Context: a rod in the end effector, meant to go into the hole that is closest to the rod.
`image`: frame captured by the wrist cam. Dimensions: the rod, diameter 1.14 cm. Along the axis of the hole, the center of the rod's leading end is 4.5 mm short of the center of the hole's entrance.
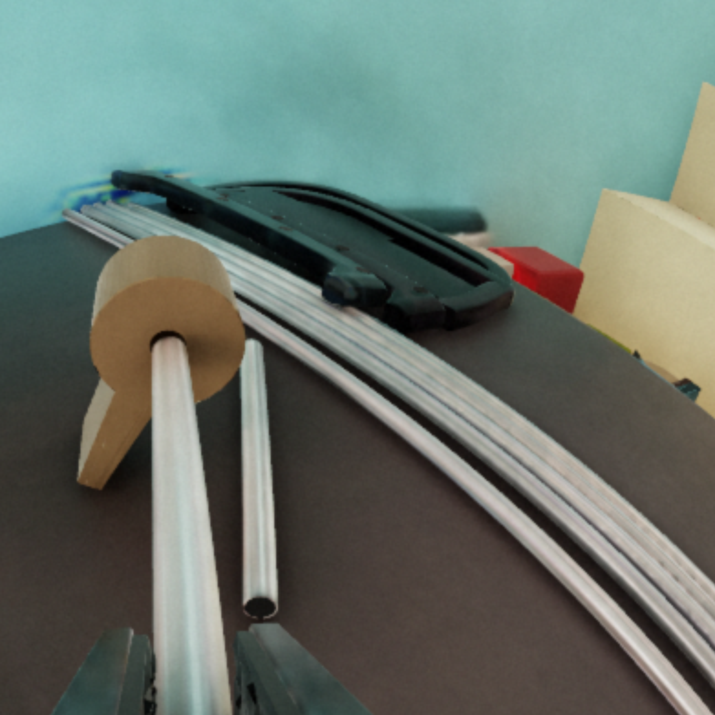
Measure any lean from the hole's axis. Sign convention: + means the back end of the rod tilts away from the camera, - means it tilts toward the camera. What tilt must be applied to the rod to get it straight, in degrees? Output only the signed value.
+9
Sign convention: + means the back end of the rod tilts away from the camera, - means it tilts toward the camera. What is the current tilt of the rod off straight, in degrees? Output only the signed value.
-9
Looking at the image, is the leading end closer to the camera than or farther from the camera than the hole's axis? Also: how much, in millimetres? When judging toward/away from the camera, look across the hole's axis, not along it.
Farther, 0.2 mm
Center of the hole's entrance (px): (167, 346)
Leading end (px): (169, 352)
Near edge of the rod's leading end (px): (168, 336)
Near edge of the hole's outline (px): (166, 330)
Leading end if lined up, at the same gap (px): (168, 352)
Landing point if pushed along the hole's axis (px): (168, 346)
